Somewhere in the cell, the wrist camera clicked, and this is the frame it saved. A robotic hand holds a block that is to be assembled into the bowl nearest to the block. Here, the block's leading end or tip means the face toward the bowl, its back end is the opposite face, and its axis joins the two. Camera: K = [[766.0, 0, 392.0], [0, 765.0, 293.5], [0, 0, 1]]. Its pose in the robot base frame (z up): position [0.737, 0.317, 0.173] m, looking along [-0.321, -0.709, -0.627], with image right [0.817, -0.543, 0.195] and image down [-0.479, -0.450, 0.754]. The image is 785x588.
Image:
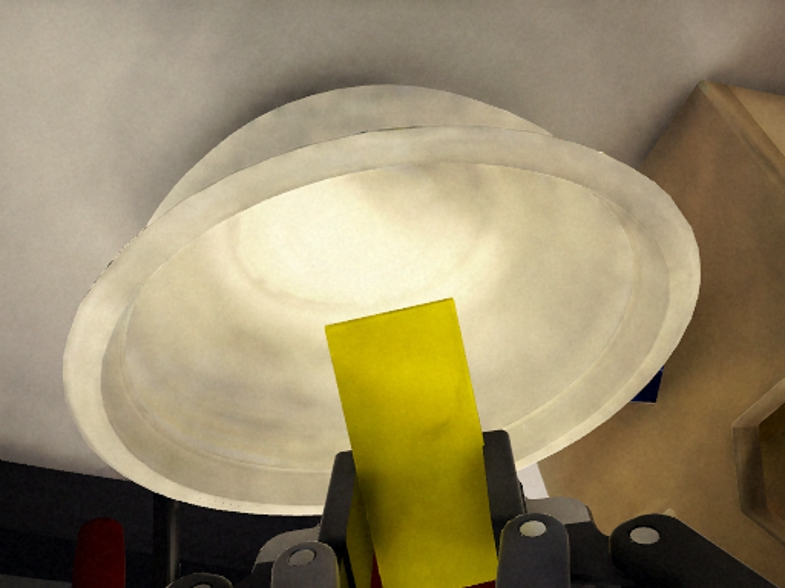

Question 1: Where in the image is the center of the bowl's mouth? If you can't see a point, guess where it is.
(395, 378)
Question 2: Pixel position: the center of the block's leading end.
(410, 420)
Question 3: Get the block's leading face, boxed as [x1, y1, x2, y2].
[323, 296, 485, 527]
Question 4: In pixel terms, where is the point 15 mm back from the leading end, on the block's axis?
(421, 458)
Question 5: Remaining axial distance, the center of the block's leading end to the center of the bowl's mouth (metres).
0.0129 m
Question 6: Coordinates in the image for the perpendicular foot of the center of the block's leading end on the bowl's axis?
(406, 423)
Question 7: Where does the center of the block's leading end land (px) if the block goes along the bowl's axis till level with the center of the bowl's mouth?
(400, 375)
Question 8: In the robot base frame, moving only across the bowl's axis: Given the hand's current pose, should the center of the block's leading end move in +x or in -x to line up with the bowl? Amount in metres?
-x, 0.0015 m
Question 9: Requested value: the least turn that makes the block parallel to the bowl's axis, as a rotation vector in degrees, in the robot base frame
[22, -11, 0]
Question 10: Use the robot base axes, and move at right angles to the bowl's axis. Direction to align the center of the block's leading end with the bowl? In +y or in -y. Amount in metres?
-y, 0.0003 m
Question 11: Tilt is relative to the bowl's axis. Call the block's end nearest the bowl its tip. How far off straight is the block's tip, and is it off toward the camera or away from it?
25°, away from the camera
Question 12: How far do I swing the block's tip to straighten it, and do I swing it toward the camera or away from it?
25°, toward the camera
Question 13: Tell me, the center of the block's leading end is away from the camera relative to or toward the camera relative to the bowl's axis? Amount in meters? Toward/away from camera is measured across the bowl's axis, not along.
toward, 0.0009 m
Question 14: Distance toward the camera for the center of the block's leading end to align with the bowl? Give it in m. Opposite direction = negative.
-0.0009
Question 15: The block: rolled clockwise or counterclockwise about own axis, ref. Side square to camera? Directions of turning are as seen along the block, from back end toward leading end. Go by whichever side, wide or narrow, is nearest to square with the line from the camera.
clockwise
